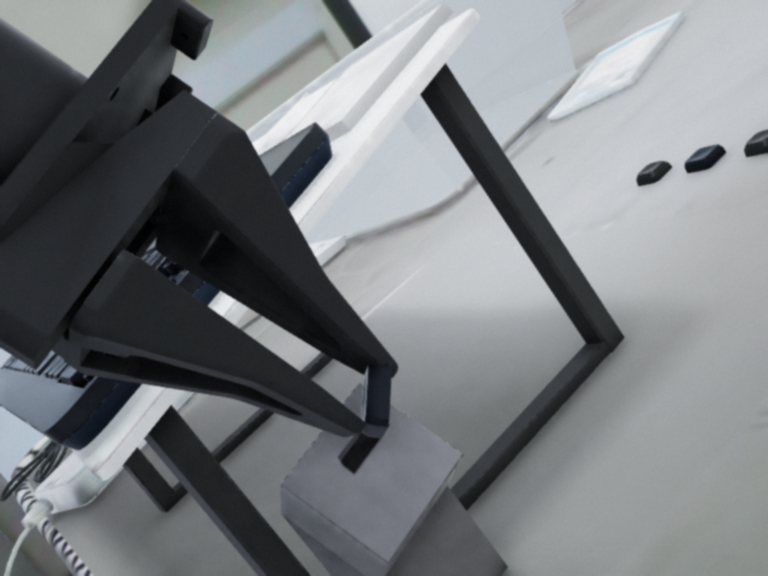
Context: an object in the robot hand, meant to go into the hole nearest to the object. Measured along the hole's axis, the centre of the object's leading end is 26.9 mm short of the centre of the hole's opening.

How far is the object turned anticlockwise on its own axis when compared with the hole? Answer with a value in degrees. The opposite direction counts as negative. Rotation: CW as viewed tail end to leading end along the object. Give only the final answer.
32
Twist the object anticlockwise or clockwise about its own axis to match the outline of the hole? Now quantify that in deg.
32° clockwise
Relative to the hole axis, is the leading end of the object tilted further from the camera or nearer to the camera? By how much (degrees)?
6° further
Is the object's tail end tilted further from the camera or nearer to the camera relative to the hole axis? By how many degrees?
6° nearer
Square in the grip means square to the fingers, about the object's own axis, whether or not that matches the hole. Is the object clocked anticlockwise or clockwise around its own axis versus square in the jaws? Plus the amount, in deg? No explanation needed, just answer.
27° anticlockwise
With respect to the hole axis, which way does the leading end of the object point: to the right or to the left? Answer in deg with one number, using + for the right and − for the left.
-3
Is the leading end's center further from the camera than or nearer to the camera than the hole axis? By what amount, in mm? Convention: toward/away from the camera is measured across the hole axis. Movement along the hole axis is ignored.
1.8 mm further
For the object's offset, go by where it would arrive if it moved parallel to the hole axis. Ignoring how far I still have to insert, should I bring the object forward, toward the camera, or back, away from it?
I should bring it forward.
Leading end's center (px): (371, 407)
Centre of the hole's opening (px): (363, 442)
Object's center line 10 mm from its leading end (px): (375, 398)
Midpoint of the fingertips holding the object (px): (374, 403)
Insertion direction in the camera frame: [-0.08, 0.44, 0.89]
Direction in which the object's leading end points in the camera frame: [-0.11, 0.34, 0.93]
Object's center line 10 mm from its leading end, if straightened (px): (374, 394)
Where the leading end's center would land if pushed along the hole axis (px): (365, 437)
